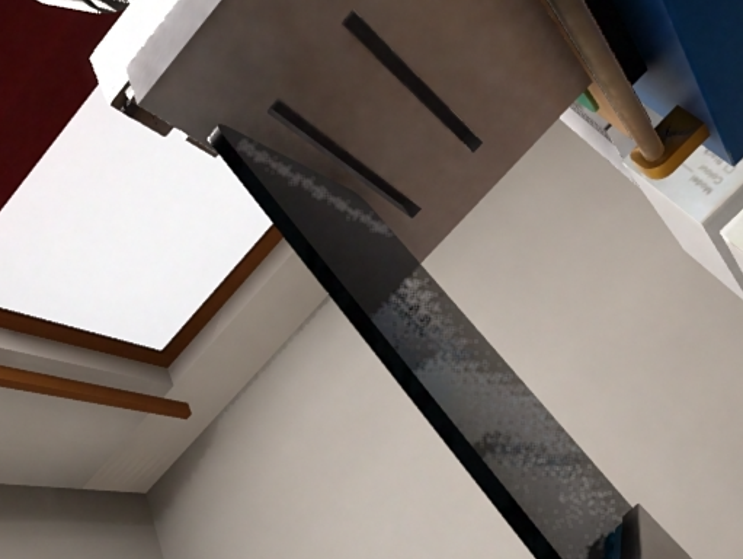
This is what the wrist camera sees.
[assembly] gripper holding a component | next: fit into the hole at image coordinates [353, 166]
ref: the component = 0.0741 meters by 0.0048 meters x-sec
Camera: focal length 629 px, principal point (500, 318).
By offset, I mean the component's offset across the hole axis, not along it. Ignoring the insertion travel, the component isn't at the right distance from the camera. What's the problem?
It's too close to the camera.
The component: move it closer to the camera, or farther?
Farther
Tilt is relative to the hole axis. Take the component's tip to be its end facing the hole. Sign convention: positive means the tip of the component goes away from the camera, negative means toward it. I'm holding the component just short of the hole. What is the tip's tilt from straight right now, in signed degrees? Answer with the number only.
-18
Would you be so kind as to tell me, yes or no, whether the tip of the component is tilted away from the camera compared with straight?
No
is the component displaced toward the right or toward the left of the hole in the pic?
toward the left
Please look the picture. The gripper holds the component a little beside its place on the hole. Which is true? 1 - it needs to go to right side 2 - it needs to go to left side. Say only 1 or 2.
1
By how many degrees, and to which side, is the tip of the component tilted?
6° to the left
